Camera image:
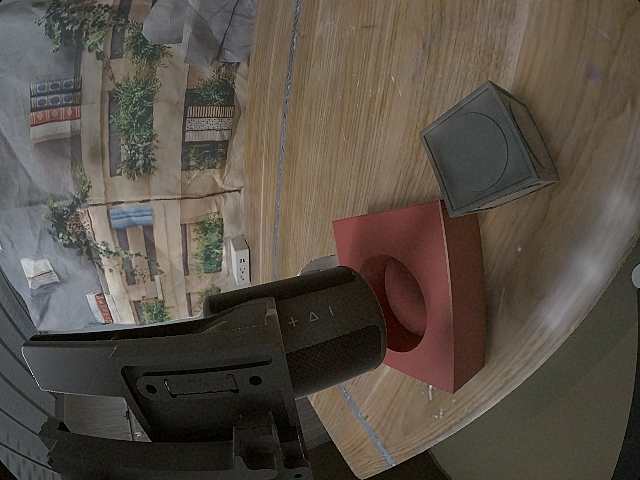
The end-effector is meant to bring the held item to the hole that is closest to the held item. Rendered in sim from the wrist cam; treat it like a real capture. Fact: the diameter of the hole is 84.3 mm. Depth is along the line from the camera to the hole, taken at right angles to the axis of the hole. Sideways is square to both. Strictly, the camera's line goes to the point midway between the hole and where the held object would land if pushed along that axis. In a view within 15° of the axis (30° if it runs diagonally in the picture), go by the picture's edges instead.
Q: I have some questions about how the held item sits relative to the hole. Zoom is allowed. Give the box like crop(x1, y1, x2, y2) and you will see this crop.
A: crop(210, 180, 440, 410)
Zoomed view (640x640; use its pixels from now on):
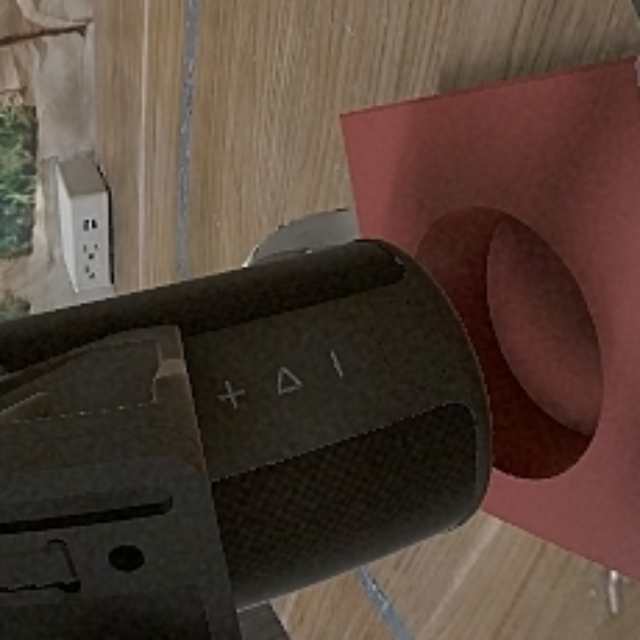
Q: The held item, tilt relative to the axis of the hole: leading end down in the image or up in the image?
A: down
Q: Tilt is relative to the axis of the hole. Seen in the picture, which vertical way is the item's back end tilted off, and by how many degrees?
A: Up, 2°
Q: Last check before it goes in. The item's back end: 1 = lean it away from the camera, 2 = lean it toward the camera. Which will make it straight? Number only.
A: 2
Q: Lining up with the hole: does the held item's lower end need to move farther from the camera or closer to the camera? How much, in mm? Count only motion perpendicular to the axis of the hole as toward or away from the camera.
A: 4.0 mm farther
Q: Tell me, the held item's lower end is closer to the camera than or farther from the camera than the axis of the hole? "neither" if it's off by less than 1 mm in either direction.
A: closer
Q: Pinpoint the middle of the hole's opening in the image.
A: (494, 346)
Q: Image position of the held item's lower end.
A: (408, 383)
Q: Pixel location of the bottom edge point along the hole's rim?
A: (544, 480)
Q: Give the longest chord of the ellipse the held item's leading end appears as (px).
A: 292
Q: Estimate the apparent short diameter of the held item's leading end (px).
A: 133
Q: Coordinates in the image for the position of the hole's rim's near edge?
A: (588, 306)
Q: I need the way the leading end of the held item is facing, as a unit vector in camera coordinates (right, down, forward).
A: [0.91, -0.17, 0.38]
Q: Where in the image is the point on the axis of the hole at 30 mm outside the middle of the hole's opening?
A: (411, 379)
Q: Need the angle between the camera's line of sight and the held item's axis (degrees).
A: 64
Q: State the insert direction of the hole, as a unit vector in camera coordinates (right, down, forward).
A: [0.87, -0.17, 0.46]
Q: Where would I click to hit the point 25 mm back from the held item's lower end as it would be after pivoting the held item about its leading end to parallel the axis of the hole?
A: (326, 413)
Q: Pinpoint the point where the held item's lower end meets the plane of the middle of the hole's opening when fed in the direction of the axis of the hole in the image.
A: (503, 346)
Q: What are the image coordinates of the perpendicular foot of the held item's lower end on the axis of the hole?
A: (400, 383)
